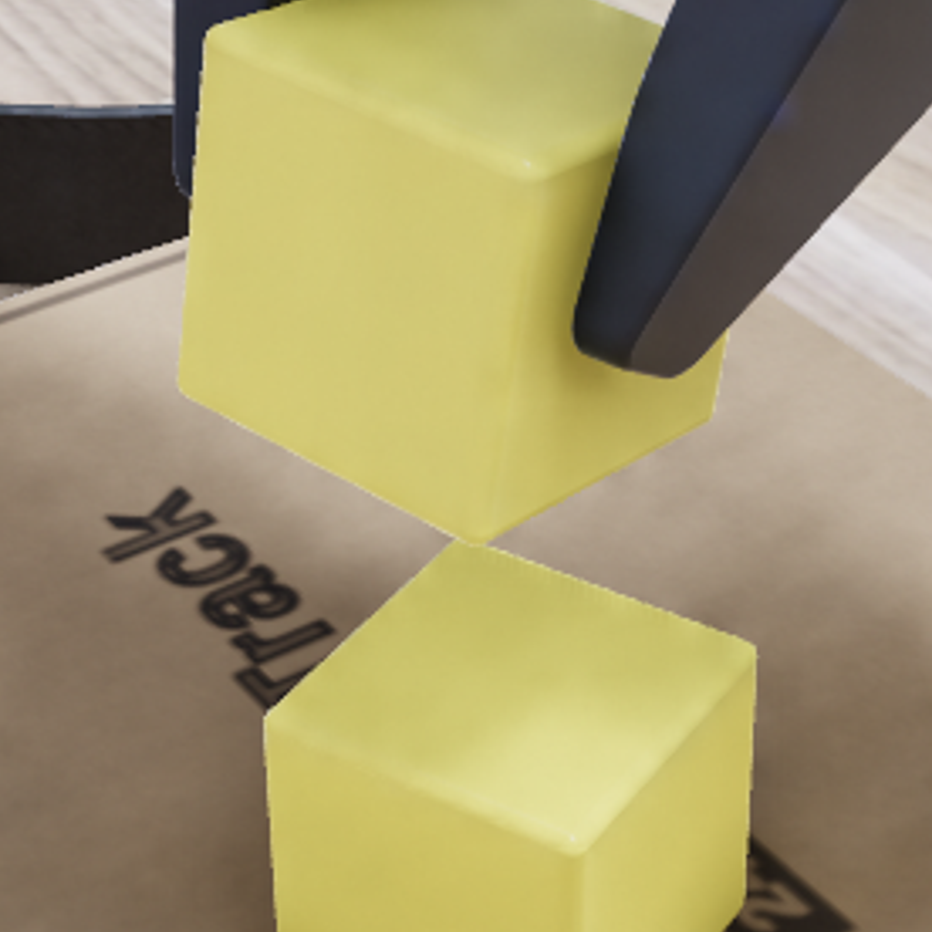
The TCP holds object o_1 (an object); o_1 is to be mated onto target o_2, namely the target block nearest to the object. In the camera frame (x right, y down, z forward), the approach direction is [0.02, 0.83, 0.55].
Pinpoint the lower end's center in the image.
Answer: [447, 410]

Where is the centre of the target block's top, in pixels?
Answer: [513, 677]

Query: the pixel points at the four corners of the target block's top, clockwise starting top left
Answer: [254, 715], [458, 527], [765, 640], [576, 850]

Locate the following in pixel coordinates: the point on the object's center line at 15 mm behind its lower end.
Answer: [474, 199]

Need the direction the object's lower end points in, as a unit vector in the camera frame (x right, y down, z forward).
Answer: [-0.11, 0.87, 0.47]

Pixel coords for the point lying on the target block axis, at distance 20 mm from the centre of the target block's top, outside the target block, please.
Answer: [511, 437]

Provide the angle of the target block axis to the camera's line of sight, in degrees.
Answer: 51

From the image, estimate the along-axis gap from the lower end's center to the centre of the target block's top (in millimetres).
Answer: 23

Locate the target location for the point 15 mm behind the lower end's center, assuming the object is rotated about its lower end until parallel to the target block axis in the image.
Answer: [442, 208]

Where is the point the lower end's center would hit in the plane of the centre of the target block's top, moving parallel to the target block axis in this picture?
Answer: [452, 684]

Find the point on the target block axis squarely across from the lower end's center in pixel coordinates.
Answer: [511, 402]

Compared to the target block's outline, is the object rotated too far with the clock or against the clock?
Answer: with

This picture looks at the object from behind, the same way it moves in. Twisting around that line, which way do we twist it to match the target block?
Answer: Counterclockwise.

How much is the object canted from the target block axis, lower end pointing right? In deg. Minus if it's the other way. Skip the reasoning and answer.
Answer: -8

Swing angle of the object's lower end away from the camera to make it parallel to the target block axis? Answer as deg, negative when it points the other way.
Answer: 5

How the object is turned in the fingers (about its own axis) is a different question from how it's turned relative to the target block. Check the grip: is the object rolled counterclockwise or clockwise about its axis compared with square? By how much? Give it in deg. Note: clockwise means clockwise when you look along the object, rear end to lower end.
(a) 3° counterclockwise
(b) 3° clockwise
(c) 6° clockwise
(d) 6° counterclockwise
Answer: c
